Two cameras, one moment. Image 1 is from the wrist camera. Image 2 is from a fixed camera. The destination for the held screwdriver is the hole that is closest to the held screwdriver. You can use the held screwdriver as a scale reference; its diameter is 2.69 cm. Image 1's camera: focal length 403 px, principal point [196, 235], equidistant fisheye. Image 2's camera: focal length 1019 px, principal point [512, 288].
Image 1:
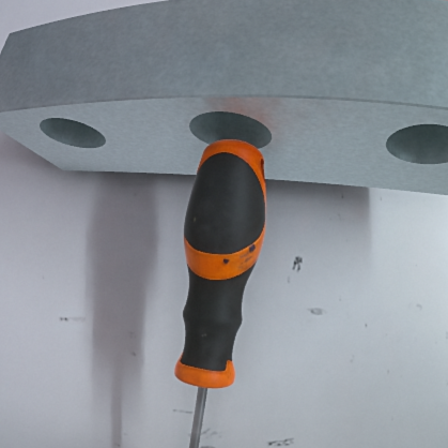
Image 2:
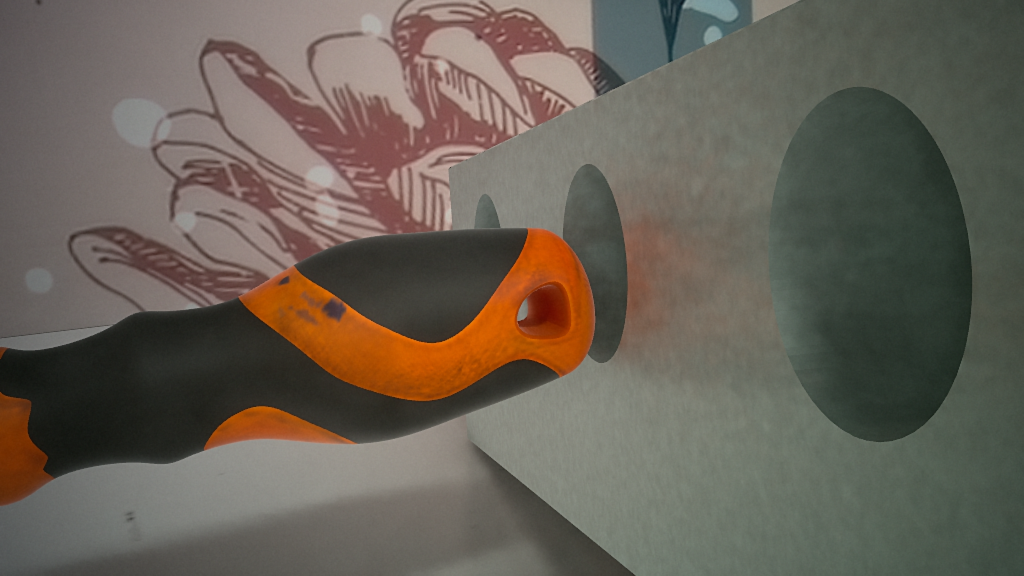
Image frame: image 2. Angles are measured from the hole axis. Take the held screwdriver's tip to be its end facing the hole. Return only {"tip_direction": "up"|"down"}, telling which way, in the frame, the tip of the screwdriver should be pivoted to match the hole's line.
{"tip_direction": "down"}
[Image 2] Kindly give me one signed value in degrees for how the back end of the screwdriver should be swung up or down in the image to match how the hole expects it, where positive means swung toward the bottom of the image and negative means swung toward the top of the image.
-8°
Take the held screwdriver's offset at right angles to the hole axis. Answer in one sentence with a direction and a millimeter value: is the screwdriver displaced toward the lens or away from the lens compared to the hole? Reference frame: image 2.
It is displaced 0.9 mm toward the lens.
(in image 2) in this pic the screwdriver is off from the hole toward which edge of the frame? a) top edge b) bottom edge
b
